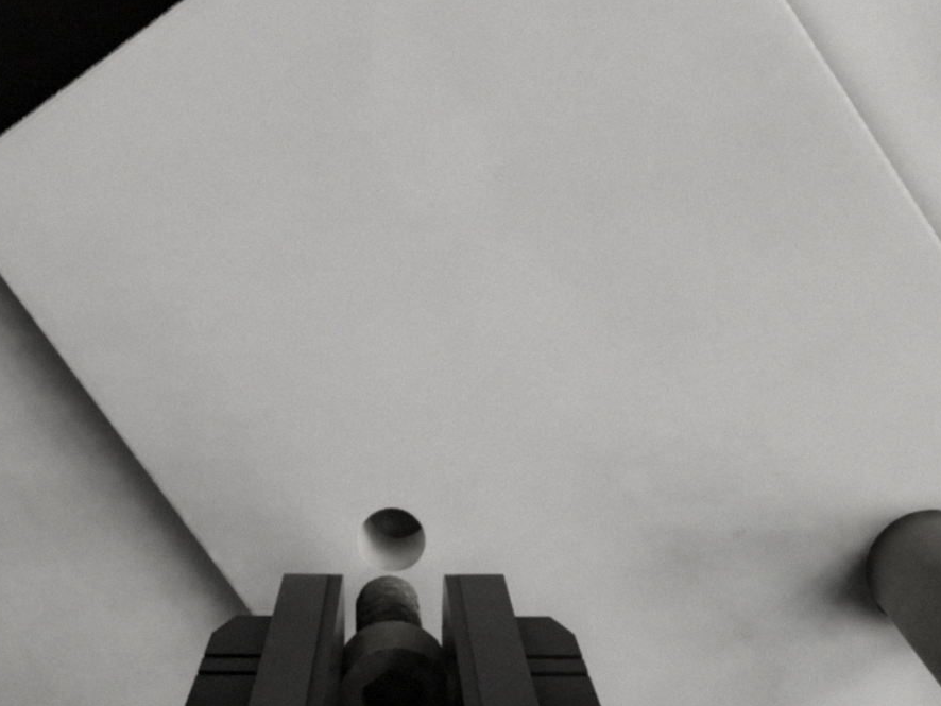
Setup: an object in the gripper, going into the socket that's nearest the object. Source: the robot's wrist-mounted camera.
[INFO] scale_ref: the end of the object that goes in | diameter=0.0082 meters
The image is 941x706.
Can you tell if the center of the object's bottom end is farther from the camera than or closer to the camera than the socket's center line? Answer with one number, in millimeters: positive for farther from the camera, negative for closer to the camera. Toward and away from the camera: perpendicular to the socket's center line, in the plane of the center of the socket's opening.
4.4
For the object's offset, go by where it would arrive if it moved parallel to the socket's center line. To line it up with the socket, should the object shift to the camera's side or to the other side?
the camera's side
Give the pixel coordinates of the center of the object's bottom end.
(387, 605)
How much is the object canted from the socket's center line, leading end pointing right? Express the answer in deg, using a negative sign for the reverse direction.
-6
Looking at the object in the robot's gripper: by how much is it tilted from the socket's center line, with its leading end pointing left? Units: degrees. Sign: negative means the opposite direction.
6
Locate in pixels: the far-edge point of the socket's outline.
(385, 570)
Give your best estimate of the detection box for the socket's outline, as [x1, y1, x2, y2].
[359, 509, 424, 571]
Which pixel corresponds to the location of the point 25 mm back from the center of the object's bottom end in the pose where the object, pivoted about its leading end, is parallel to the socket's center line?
(371, 690)
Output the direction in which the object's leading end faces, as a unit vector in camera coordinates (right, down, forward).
[-0.04, -0.18, 0.98]
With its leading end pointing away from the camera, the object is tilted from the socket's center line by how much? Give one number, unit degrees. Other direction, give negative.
1
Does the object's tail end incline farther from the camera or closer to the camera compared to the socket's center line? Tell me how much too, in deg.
Closer, 1°
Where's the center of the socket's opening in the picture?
(391, 540)
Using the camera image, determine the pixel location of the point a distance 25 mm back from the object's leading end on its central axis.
(393, 689)
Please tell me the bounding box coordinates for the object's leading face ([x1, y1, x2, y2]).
[355, 575, 418, 635]
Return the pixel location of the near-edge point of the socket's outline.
(397, 509)
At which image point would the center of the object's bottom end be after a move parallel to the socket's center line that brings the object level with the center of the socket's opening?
(393, 571)
